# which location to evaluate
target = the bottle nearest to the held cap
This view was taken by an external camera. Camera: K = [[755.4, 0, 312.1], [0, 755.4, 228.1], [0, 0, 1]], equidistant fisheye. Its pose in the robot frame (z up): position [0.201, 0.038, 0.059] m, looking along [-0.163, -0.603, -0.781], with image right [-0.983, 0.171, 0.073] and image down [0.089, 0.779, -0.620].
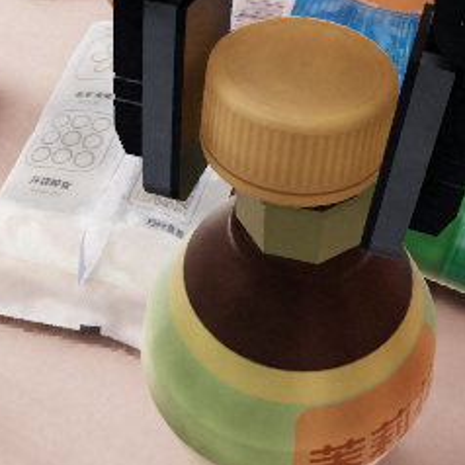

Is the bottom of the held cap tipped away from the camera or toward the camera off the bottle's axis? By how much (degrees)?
4° toward

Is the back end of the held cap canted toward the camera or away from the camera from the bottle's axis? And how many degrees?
4° away

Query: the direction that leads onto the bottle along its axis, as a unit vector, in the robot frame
[0.00, 0.00, -1.00]

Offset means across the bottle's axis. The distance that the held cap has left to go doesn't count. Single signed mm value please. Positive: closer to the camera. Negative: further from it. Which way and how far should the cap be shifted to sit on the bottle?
-3

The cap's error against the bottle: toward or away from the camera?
Toward

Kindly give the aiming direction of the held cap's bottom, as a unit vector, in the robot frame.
[0.05, 0.06, -1.00]
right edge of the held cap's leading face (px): (386, 153)
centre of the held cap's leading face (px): (294, 142)

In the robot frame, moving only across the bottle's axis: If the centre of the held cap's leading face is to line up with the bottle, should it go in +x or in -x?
-x
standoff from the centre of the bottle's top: 7 mm

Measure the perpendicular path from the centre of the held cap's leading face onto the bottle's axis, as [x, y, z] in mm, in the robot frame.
[-3.4, -1.8, 0.0]
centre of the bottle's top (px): (309, 161)
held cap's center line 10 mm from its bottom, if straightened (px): (297, 98)

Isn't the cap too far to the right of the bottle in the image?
No

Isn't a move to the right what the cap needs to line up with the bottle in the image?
Yes
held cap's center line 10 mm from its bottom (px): (300, 96)
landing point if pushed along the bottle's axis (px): (291, 170)

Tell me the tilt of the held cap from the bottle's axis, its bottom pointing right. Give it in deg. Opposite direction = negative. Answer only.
-2

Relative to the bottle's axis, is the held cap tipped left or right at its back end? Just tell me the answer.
right
